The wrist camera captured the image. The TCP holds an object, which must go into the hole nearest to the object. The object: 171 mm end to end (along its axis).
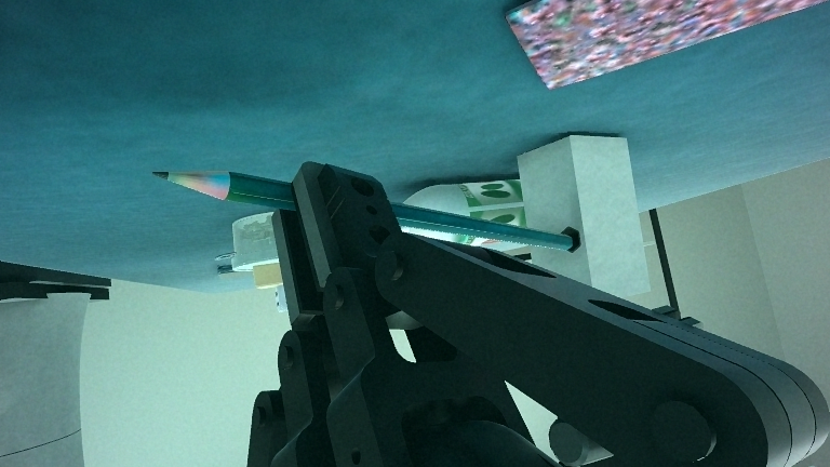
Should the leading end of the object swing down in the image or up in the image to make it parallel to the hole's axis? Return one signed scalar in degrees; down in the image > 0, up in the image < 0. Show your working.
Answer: Leading end at (566, 242)
50 mm back along its center line: (498, 231)
If it were straight, that would be at (481, 252)
The difference has a component of 18.9 px up in the image
At about 2.51 px/mm, that's 18.9 / 2.51 = 7.5 mm
Its tail end leans asin(7.5 / 50) = 9° that way, so its leading end points down in the image
So: -9
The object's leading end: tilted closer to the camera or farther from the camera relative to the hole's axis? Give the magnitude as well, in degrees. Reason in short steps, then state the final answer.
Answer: Leading end at (566, 242)
50 mm back along its center line: (498, 231)
If it were straight, that would be at (481, 252)
The difference has a component of 16.4 px closer to the camera
At about 1.64 px/mm, that's 16.4 / 1.64 = 10.0 mm
Its tail end leans asin(10.0 / 50) = 12° that way, so its leading end points farther from the camera
So: 12° farther
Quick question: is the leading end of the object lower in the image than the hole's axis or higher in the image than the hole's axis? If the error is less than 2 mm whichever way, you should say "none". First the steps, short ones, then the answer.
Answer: Leading end at (566, 242), hole at (570, 239)
Gap along the axis ≈ 5.5 mm
Pushed straight in, it lands at (574, 241)
Its miss has a component of 2.5 px down in the image
Scale that way ≈ 2.13 px/mm
Offset = 2.5 / 2.13 = 1.2 mm
So: none
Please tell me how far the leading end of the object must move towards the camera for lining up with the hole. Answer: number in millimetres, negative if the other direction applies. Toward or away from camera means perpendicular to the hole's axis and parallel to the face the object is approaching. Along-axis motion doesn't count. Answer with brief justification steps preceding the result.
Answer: Leading end at (566, 242), hole at (570, 239)
Gap along the axis ≈ 5.5 mm
Pushed straight in, it lands at (574, 241)
Its miss has a component of 3.9 px closer to the camera
Scale that way ≈ 1.71 px/mm
Offset = 3.9 / 1.71 = 2.3 mm
So: -2.3
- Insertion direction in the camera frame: [0.85, -0.07, 0.51]
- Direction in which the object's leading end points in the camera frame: [0.74, 0.10, 0.66]
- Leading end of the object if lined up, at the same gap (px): (562, 240)
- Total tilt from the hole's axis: 15°
